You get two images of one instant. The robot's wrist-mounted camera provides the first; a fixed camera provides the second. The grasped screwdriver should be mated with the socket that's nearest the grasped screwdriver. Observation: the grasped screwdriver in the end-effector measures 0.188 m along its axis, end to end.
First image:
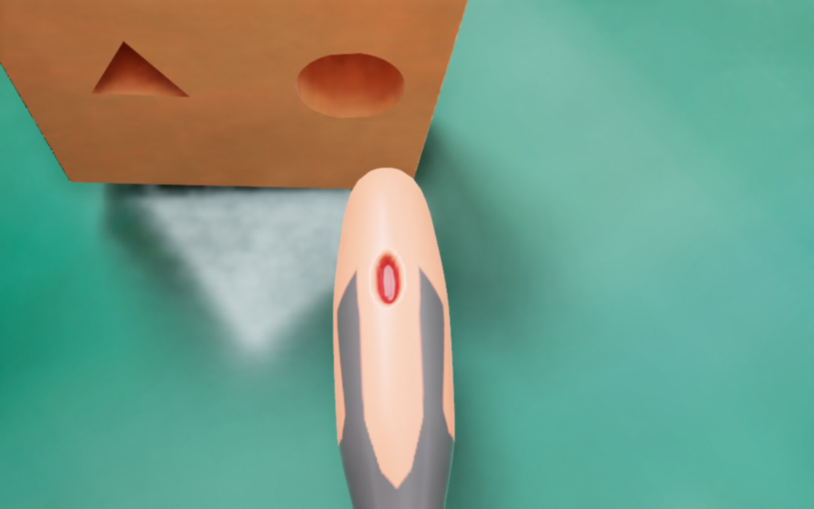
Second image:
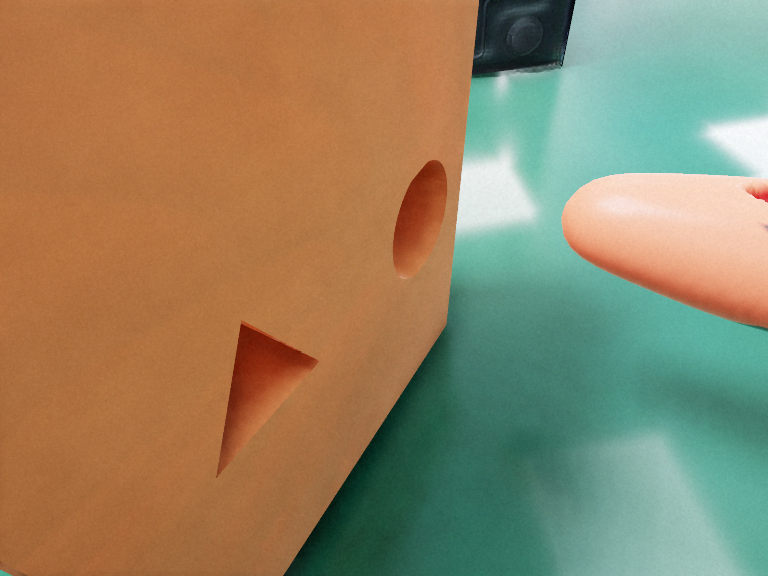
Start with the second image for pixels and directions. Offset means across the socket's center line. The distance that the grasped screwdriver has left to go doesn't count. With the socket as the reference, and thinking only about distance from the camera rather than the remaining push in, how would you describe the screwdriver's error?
Further from the camera than the target

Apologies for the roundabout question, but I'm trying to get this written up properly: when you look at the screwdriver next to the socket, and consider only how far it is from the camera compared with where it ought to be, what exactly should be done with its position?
Move it closer to the camera

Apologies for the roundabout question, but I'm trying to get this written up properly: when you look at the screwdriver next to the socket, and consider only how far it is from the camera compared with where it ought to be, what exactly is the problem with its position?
It's too far from the camera

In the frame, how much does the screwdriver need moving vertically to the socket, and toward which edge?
9.4 mm, toward the bottom edge
